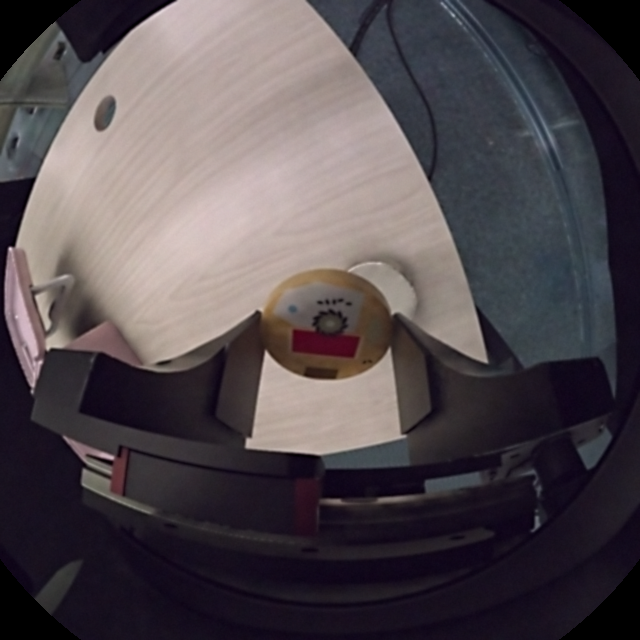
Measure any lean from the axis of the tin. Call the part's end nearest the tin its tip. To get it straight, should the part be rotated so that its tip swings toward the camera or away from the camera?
Away from the camera
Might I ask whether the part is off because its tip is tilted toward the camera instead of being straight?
Yes
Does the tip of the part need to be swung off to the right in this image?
Yes.
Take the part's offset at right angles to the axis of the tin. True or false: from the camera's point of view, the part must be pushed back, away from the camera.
True
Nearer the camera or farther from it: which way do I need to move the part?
Farther from it.
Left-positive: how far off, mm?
26.2 mm
